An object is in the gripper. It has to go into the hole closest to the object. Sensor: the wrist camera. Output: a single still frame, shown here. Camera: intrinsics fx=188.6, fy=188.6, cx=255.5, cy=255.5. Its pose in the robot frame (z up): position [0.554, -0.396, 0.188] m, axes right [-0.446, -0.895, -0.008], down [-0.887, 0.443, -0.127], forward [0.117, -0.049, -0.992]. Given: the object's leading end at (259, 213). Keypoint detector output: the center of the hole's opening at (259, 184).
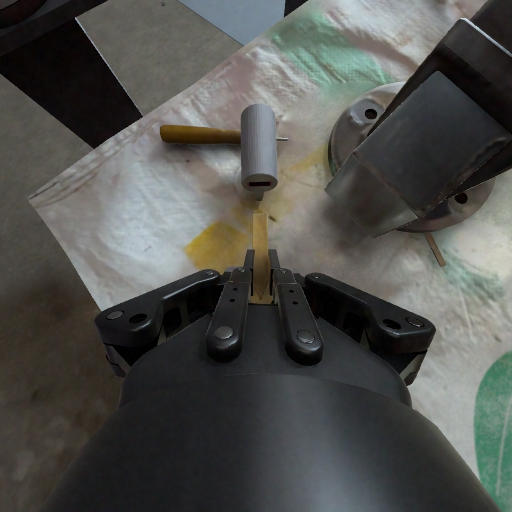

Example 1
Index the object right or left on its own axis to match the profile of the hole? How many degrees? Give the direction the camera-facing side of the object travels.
Can't tell exactly from this view: somewhere between 6 deg right and 34 deg right. I'd look again from closer, or from another side.
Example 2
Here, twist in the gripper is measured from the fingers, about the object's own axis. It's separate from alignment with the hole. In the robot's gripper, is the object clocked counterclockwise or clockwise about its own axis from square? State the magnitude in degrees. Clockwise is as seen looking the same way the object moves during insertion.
Hard to tell from this view: probably between 0 deg and 28 deg counterclockwise. I'd look again from closer, or from another side.
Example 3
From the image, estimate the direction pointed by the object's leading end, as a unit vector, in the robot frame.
[0.90, -0.44, -0.02]
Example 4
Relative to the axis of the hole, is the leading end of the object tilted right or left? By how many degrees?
right, 1 deg
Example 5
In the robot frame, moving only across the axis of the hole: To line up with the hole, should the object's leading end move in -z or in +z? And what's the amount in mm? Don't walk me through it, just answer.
+z, 9.4 mm
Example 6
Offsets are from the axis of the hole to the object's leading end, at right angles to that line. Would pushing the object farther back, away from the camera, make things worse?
Yes
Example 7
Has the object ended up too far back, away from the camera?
Yes
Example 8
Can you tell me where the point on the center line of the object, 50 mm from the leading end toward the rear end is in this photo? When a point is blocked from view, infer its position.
(260, 269)
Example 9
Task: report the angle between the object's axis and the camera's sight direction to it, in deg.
69 deg
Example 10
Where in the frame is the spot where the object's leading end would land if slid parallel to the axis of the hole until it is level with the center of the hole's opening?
(259, 189)
